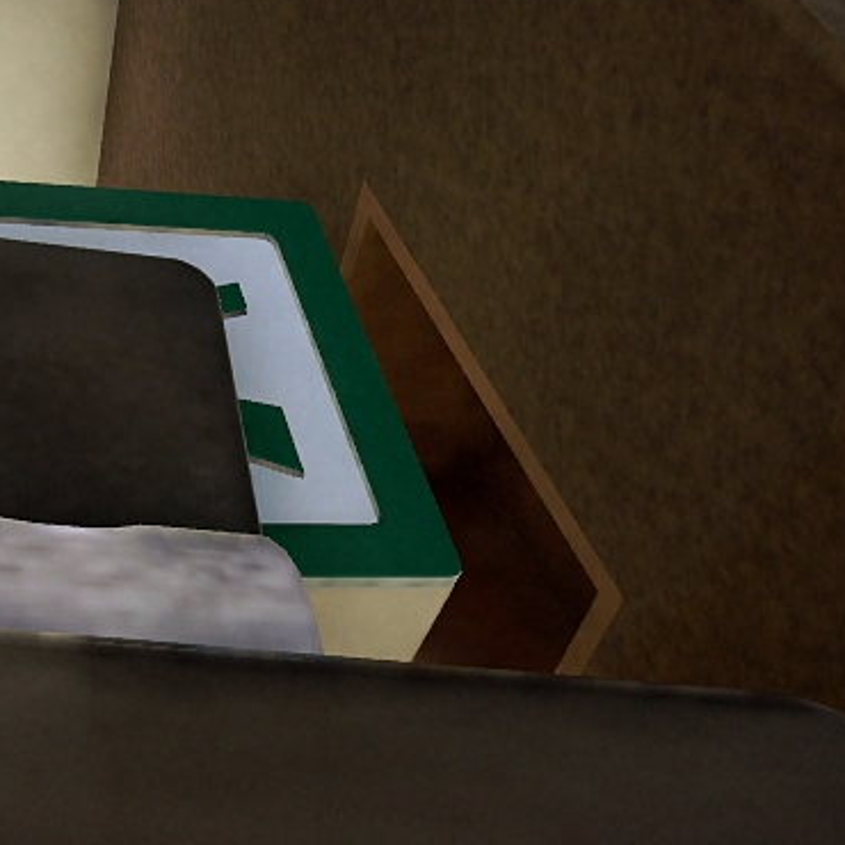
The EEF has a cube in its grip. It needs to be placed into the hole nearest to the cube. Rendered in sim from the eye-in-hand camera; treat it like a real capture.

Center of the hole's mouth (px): (411, 542)
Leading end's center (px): (303, 540)
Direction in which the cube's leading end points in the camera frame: [0.96, 0.03, 0.28]
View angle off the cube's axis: 67°
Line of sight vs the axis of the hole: 65°
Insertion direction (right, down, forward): [0.95, -0.16, 0.28]
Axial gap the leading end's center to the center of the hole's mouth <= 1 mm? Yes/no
No
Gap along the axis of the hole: 10 mm
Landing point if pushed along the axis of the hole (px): (453, 509)
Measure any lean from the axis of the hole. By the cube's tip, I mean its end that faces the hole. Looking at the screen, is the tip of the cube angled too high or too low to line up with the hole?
Too low
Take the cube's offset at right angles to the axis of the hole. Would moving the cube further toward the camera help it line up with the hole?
No
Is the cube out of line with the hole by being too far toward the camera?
Yes
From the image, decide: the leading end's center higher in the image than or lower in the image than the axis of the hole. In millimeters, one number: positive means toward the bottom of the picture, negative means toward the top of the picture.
-2
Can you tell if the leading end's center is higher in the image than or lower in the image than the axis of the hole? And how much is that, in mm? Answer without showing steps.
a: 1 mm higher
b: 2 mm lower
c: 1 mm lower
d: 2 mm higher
d
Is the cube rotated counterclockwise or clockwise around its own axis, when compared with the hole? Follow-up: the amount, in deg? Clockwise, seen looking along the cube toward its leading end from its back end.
Counterclockwise, 2°
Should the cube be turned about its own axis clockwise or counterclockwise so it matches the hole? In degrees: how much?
Clockwise, 2°
